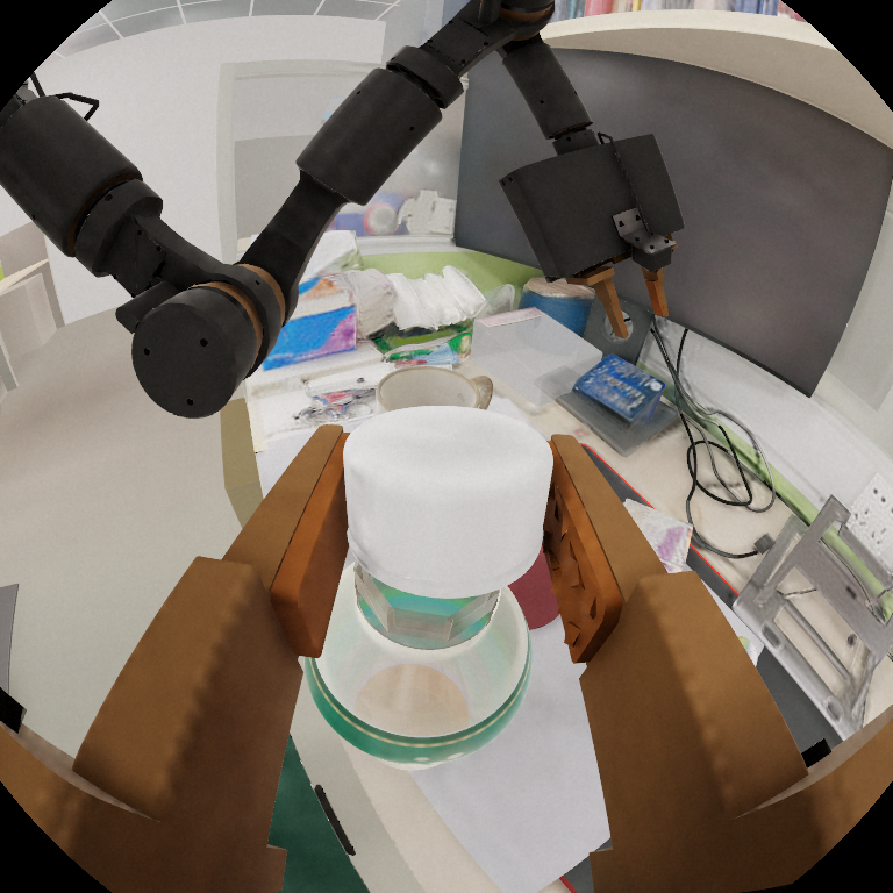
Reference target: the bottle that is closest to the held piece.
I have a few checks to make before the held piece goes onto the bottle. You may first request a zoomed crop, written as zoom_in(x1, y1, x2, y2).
zoom_in(220, 390, 560, 730)
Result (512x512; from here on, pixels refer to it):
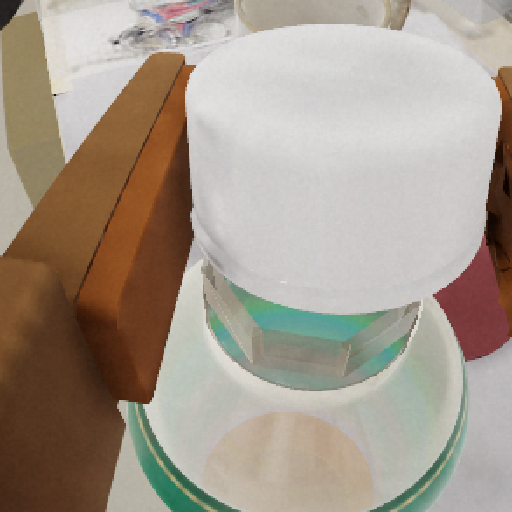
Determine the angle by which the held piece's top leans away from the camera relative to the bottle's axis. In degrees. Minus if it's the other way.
15
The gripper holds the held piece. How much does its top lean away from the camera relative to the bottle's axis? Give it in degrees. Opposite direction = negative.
15
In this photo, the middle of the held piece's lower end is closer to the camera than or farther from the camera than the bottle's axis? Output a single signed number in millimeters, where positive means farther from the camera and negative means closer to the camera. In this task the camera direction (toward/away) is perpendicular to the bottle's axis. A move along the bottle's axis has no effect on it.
2.4
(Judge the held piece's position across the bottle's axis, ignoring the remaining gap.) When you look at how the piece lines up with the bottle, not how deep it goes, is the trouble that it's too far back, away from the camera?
Yes
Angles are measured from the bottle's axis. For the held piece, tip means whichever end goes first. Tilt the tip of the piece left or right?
Left
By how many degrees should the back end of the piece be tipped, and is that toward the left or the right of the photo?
5°, toward the right.
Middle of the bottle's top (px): x=316, y=250
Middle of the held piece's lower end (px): x=338, y=211
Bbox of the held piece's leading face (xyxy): [192, 138, 481, 317]
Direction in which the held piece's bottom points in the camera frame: [-0.04, 0.91, 0.42]
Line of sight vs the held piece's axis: 53°
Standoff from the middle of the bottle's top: 4.4 mm
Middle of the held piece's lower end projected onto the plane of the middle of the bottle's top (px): x=334, y=234
